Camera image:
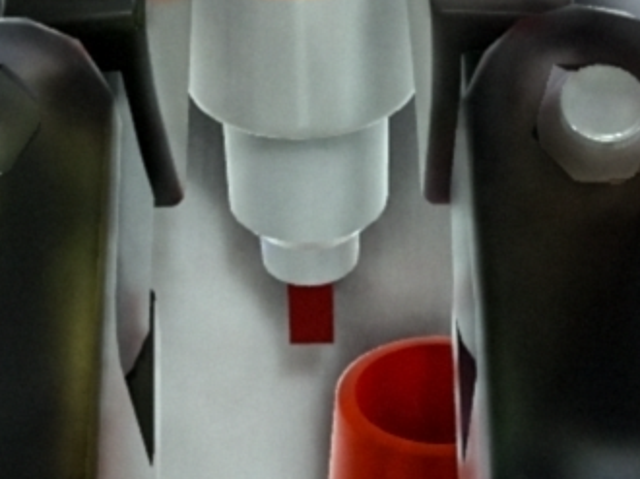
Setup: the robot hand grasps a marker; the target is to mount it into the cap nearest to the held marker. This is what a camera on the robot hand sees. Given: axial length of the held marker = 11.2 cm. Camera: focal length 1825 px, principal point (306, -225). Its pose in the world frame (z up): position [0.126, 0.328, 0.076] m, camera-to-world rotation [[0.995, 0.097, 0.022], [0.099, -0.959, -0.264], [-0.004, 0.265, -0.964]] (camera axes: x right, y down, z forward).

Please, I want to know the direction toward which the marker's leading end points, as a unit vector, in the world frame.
[0.13, -0.99, -0.08]
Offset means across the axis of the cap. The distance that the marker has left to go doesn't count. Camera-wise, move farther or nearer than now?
Nearer
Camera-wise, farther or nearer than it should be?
Farther
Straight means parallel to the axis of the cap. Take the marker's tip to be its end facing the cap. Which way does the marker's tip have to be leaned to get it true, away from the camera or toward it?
Toward
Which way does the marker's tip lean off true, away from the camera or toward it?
Away
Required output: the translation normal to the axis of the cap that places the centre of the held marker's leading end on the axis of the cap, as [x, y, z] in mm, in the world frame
[8.9, 1.1, 3.1]
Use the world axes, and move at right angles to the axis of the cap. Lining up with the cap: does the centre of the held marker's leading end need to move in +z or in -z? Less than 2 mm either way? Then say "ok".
+z
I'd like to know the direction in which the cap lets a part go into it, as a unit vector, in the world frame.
[0.13, -0.99, 0.00]
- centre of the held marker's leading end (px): (312, 331)
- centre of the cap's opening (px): (439, 392)
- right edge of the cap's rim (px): (523, 391)
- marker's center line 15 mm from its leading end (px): (305, 151)
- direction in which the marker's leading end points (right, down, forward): [0.03, 0.94, 0.34]
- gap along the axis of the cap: 3.2 mm
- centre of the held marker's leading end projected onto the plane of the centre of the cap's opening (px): (313, 370)
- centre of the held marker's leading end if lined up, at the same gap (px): (438, 352)
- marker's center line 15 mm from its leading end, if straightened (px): (306, 143)
